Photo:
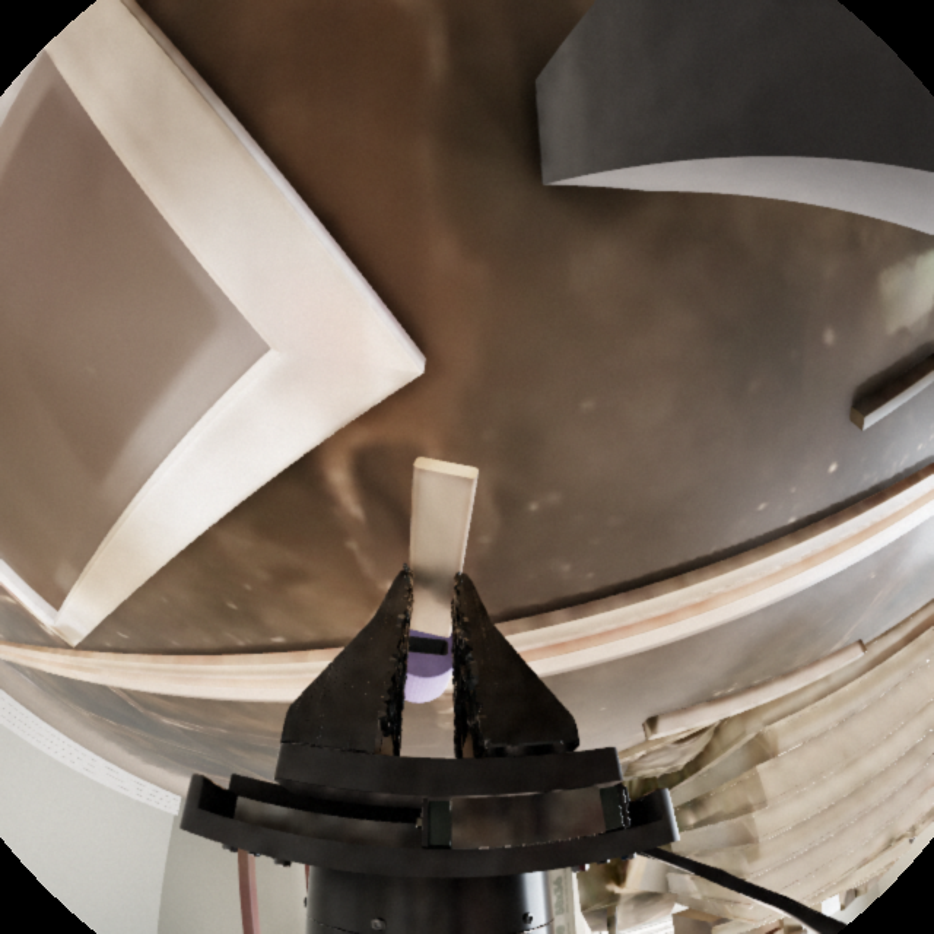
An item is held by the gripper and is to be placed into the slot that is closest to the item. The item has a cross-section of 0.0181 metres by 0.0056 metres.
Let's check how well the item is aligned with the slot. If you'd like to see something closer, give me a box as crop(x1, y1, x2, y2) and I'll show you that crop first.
crop(350, 510, 570, 730)
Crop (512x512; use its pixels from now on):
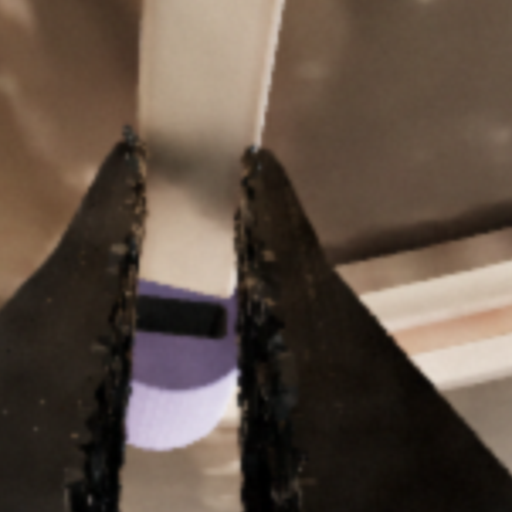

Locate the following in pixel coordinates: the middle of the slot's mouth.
(172, 316)

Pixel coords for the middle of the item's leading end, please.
(185, 275)

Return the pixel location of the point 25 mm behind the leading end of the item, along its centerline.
(193, 190)

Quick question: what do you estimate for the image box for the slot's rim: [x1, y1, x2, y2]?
[118, 293, 223, 338]

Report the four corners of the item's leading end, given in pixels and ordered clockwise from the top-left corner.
(140, 251), (238, 274), (231, 299), (132, 276)

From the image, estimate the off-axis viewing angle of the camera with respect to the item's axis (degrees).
33

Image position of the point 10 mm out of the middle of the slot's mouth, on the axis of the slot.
(178, 291)

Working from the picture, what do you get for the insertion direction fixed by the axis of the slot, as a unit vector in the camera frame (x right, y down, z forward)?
[-0.20, 0.80, 0.57]

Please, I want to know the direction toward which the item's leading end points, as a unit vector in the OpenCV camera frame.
[-0.12, 0.82, 0.56]

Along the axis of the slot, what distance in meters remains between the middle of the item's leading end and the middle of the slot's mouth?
0.0205 m

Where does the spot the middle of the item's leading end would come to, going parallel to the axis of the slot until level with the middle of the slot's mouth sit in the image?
(171, 328)

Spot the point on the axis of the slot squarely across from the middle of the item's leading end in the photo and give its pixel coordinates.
(186, 262)

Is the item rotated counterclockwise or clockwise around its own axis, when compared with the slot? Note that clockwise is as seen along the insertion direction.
Clockwise

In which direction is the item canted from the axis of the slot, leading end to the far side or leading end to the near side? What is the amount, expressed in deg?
0°

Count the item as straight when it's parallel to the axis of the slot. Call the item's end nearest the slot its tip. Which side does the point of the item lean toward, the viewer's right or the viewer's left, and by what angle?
The viewer's right, 5°

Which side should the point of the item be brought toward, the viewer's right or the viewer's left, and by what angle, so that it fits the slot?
The viewer's left, 5°

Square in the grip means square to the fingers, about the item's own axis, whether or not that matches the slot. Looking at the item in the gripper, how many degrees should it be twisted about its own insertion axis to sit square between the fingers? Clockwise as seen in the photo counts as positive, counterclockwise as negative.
-12°

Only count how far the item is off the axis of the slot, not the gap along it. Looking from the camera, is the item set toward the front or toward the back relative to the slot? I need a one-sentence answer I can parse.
It is set toward the front.

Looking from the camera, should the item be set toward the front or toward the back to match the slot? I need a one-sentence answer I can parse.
It should be set toward the back.
